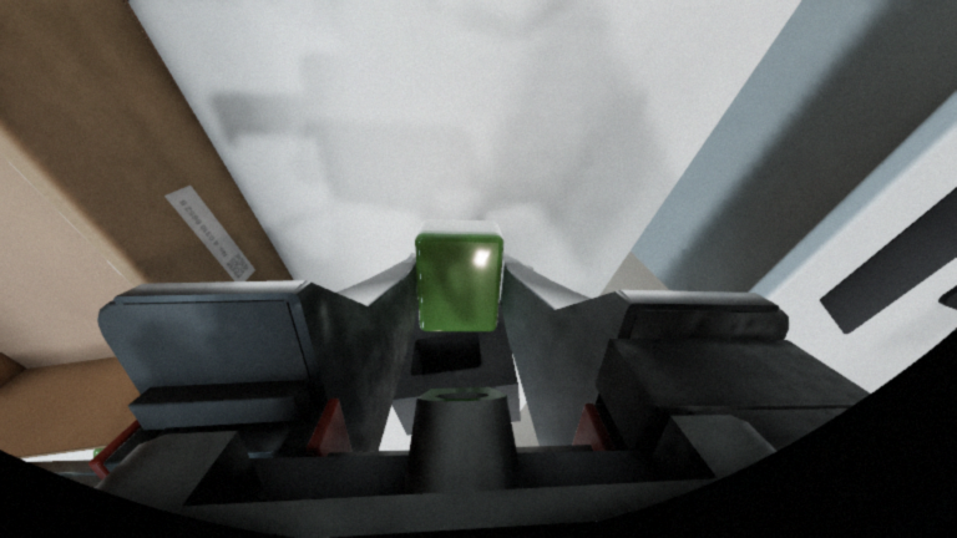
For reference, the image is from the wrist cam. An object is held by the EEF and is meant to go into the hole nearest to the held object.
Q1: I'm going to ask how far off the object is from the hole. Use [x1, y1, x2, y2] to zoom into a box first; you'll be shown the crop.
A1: [330, 170, 580, 420]
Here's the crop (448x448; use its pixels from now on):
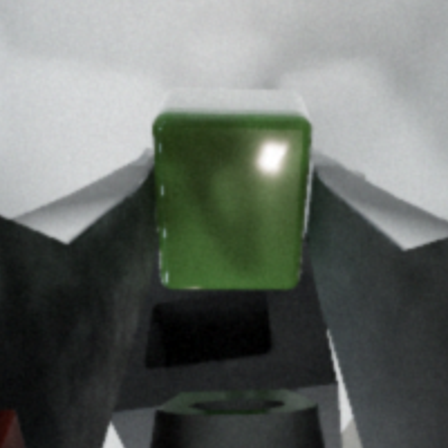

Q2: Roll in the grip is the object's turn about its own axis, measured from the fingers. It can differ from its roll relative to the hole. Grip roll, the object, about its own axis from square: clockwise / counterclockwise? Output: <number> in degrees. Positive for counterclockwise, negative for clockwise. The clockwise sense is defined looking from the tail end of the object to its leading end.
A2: -0.6

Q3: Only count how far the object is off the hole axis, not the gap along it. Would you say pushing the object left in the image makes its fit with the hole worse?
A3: No

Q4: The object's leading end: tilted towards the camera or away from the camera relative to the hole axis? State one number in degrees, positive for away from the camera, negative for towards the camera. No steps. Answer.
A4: -6.2

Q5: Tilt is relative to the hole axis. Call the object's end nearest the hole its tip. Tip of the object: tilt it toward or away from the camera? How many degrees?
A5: Away, 6.2°

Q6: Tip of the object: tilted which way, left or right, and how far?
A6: 10.7° to the left

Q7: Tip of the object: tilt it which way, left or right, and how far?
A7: 10.7° to the right
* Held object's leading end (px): (231, 266)
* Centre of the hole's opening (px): (208, 326)
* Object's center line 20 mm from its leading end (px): (232, 197)
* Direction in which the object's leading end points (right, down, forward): [-0.04, 0.90, 0.43]
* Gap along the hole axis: 21.6 mm
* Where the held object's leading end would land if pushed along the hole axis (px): (242, 322)
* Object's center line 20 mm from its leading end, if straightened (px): (218, 204)
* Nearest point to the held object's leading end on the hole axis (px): (193, 271)
